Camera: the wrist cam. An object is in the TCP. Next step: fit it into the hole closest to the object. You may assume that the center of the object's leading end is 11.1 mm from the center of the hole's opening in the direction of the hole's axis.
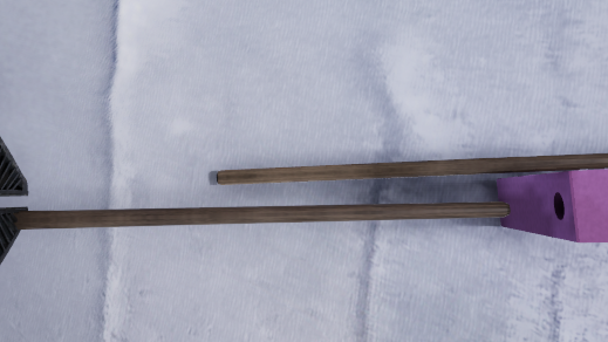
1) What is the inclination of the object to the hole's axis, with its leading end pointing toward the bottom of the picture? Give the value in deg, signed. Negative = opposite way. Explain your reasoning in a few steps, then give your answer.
Leading end at (508, 209)
50 mm back along its center line: (331, 213)
If it were straight, that would be at (331, 215)
The difference has a component of 2.0 px toward the top of the picture
At about 3.3 px/mm, that's 2.0 / 3.3 = 0.6 mm
Its tail end leans asin(0.6 / 50) = 1° that way, so its leading end points toward the bottom of the picture
Final answer: 1
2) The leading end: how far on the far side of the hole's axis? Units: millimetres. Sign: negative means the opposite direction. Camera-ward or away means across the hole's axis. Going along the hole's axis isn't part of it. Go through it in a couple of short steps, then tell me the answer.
Leading end at (508, 209), hole at (558, 206)
Gap along the axis ≈ 11.1 mm
Pushed straight in, it lands at (550, 207)
Its miss has a component of 8.2 px to the far side
Scale that way ≈ 1.27 px/mm
Offset = 8.2 / 1.27 = 6.5 mm
Final answer: 6.5
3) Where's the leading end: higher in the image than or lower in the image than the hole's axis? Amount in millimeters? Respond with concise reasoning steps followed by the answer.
Leading end at (508, 209), hole at (558, 206)
Gap along the axis ≈ 11.1 mm
Pushed straight in, it lands at (550, 207)
Its miss has a component of 1.3 px toward the bottom of the picture
Scale that way ≈ 3.64 px/mm
Offset = 1.3 / 3.64 = 0.4 mm
Final answer: 0.4 mm lower
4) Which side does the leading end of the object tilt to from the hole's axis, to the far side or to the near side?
Far side
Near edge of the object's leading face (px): (511, 209)
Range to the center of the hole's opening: 18.1 cm
